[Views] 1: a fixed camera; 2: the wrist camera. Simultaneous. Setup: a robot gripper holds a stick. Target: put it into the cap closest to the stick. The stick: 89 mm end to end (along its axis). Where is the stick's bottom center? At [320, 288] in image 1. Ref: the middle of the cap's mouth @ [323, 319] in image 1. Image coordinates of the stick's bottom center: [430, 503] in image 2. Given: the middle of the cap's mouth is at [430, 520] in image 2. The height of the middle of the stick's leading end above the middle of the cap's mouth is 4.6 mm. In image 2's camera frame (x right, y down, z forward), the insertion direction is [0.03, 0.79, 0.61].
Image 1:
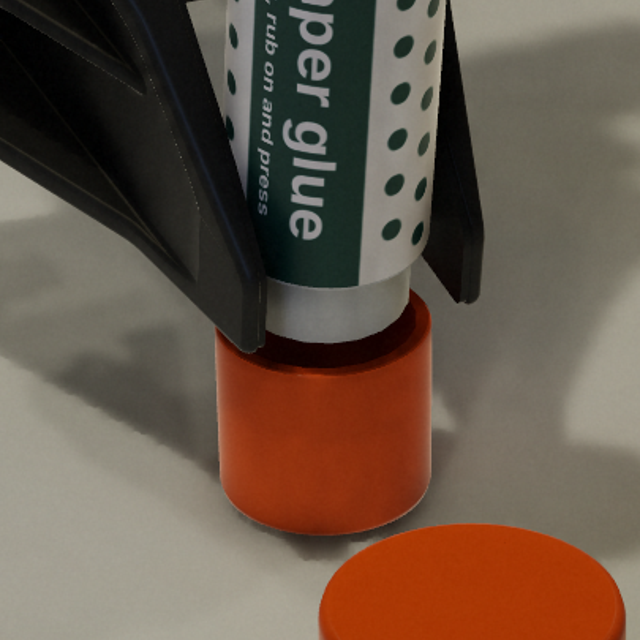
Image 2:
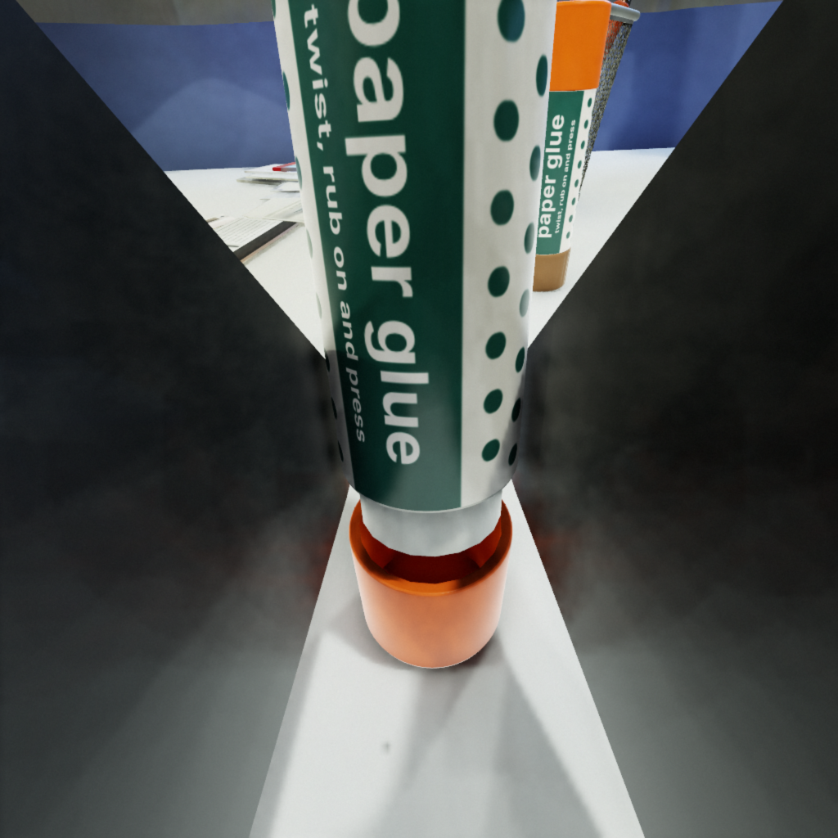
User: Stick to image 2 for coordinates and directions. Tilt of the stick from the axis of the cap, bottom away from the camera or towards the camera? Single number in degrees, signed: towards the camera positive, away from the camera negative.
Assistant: 7.6
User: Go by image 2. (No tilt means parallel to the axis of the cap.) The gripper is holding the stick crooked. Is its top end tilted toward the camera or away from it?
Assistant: away
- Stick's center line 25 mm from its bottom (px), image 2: [426, 368]
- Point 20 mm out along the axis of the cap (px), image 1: [320, 187]
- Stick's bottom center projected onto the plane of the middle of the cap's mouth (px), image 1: [321, 318]
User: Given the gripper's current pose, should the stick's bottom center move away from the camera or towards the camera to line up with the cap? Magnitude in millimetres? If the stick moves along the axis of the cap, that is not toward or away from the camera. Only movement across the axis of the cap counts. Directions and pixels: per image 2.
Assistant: 0.2 mm away
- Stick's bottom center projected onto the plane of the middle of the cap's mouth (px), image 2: [431, 521]
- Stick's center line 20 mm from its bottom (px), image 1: [327, 165]
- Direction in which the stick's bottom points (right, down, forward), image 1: [-0.04, 0.79, 0.61]
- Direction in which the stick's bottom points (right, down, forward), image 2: [0.04, 0.86, 0.50]
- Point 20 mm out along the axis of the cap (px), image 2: [428, 433]
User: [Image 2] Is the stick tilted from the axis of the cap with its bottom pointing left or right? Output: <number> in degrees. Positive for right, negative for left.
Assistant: 0.5
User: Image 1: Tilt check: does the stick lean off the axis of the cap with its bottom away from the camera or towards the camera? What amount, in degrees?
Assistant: 6.9° away
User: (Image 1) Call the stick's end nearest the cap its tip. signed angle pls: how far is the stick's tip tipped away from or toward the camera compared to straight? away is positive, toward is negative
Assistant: +6.9°
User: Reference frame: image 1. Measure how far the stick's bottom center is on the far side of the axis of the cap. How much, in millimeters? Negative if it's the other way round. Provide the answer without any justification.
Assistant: 0.2
